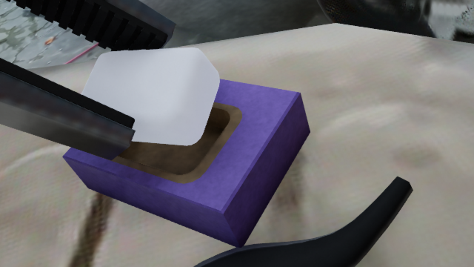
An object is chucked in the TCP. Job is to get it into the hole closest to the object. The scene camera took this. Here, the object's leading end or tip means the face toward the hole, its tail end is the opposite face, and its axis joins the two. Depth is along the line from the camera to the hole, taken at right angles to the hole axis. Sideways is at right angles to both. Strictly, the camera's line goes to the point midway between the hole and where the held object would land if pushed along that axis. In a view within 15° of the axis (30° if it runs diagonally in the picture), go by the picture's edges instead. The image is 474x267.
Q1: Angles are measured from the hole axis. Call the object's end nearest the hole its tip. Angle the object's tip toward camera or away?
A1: toward

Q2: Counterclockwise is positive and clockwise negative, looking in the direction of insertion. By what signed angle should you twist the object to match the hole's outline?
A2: -9°

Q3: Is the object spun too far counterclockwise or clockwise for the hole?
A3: Counterclockwise

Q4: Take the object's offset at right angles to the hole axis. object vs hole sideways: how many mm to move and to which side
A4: 3.0 mm, left

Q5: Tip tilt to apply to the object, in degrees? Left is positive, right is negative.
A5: +14°

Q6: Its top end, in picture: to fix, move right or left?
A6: right

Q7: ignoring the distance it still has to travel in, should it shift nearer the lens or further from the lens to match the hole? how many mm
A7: nearer the lens, 2.3 mm
